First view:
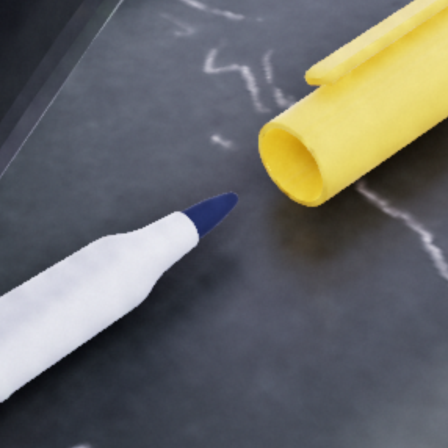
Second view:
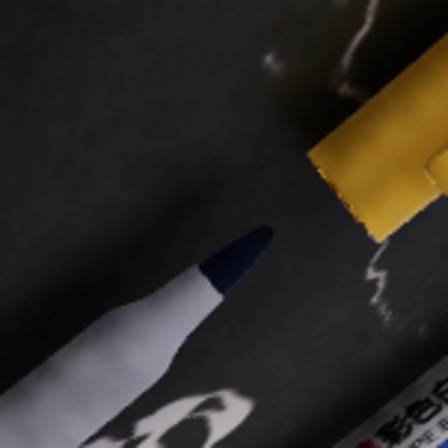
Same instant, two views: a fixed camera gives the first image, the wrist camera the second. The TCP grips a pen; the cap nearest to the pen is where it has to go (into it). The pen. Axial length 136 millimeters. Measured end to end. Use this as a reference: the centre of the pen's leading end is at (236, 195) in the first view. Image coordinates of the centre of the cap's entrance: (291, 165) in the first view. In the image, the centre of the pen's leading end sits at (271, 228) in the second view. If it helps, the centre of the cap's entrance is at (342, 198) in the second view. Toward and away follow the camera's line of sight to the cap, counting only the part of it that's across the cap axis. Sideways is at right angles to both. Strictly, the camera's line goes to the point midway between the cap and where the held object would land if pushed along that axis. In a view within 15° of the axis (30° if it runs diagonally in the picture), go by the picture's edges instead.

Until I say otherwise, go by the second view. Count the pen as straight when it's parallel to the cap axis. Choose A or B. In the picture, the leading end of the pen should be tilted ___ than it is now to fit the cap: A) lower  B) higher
A

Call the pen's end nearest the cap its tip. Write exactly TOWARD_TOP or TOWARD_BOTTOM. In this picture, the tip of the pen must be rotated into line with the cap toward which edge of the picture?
TOWARD_BOTTOM
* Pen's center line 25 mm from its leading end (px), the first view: (55, 312)
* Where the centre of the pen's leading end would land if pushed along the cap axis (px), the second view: (329, 182)

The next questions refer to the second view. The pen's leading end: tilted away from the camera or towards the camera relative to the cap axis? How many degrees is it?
Away, 1°

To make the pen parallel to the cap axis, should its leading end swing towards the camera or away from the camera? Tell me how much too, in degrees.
Towards, 1°
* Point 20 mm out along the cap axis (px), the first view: (155, 259)

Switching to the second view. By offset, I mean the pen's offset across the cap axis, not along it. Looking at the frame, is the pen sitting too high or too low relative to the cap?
Too high

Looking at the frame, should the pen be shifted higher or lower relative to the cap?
Lower
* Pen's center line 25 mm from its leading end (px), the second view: (66, 399)

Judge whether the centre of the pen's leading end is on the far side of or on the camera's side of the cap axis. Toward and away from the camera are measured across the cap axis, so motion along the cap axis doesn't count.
Camera's side

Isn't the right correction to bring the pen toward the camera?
No
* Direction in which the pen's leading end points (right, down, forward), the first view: [0.77, -0.44, 0.47]
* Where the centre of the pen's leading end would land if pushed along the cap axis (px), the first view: (280, 166)
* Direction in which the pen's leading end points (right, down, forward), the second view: [0.76, -0.65, 0.01]

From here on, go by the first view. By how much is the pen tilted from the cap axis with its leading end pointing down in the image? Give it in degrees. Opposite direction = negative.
1

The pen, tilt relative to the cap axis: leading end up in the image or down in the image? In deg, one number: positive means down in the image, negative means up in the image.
1
